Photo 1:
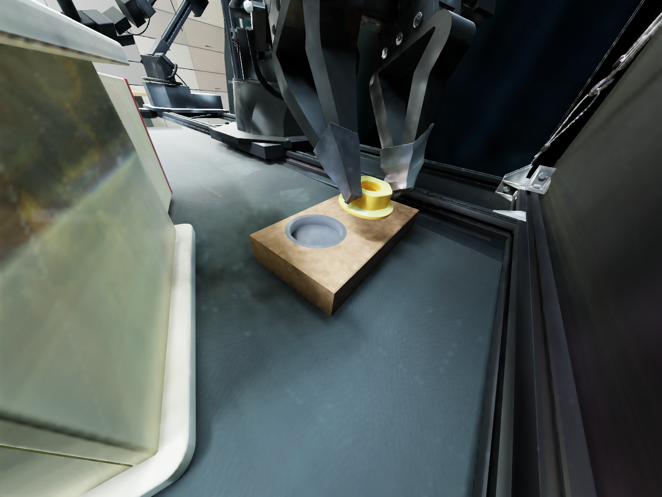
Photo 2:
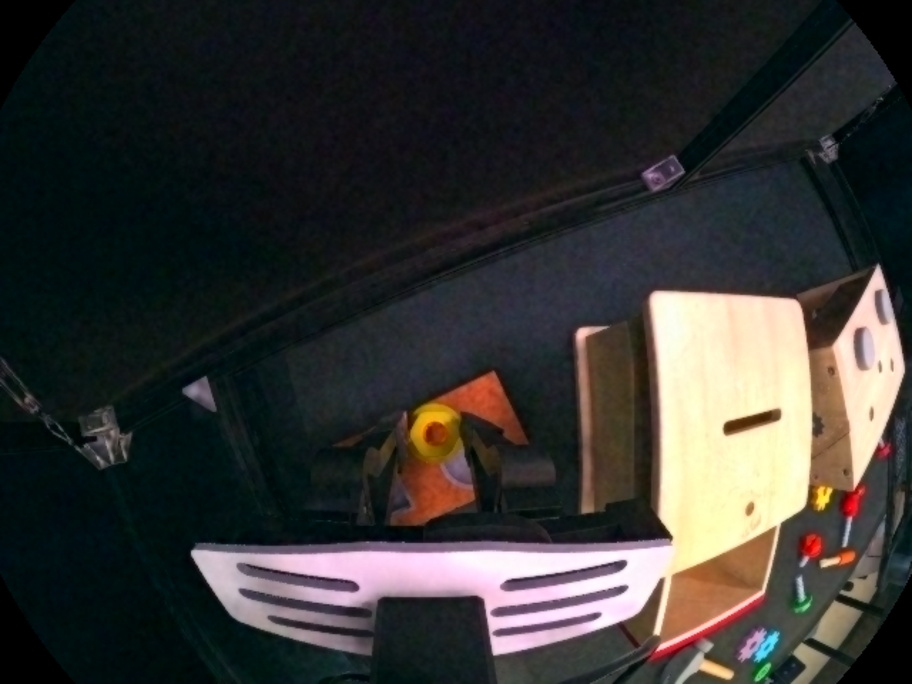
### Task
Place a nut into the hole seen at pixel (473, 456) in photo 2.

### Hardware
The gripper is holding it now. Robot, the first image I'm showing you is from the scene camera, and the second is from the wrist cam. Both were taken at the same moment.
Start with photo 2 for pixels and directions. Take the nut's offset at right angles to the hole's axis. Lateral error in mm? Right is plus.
-25.3 mm
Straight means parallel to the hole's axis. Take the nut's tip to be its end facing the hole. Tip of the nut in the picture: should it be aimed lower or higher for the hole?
higher
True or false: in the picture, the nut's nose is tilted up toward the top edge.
False
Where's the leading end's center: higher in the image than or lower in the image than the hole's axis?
higher
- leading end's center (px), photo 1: [365, 204]
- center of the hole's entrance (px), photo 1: [316, 229]
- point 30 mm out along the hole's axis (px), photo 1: [317, 189]
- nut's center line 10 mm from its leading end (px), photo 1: [369, 189]
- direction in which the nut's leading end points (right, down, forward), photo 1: [-0.13, 0.72, 0.68]
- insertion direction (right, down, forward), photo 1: [-0.08, 0.78, 0.62]
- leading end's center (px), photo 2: [434, 433]
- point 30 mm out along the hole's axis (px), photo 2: [479, 465]
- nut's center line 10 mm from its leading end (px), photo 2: [434, 433]
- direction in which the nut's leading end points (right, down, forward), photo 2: [-0.06, 0.25, 0.97]
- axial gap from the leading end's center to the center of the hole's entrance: 24.9 mm
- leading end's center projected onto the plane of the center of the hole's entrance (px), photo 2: [434, 429]
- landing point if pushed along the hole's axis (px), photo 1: [358, 236]
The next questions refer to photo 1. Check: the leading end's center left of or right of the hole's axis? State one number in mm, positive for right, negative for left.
31.1
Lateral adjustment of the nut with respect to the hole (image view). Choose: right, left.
Left
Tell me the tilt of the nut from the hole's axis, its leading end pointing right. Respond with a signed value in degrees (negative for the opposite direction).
-3
